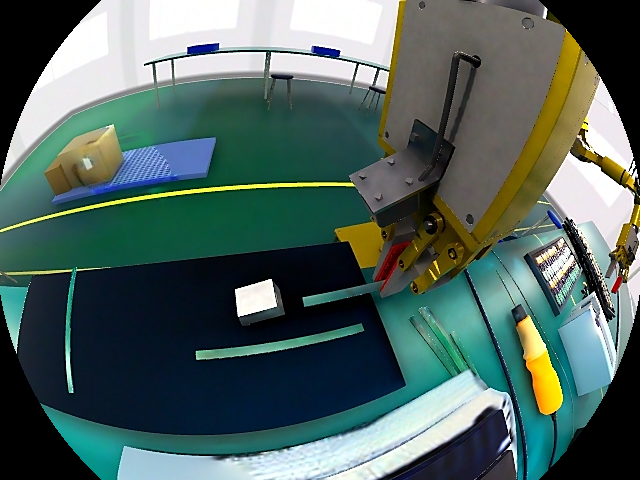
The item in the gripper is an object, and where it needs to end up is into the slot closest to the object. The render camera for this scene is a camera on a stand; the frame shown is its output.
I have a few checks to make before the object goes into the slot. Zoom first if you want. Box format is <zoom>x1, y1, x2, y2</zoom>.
<zoom>260, 250, 360, 350</zoom>
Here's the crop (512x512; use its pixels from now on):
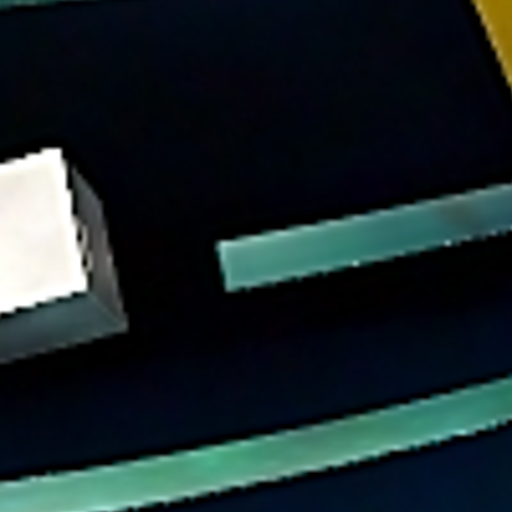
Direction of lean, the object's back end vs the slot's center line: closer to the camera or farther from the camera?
Farther
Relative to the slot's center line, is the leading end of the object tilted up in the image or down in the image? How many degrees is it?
Up, 6 deg
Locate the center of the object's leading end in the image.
[221, 267]
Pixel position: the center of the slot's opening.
[85, 245]
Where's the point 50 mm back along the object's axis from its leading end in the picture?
[499, 209]
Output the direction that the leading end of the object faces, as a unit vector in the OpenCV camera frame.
[-0.93, 0.10, -0.35]
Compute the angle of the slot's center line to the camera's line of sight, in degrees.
78 deg
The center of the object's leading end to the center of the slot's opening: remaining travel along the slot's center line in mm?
18.8 mm
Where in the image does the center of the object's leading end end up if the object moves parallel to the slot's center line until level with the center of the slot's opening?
[109, 299]
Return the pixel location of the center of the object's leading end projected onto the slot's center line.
[200, 211]
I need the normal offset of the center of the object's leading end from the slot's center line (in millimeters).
10.8 mm
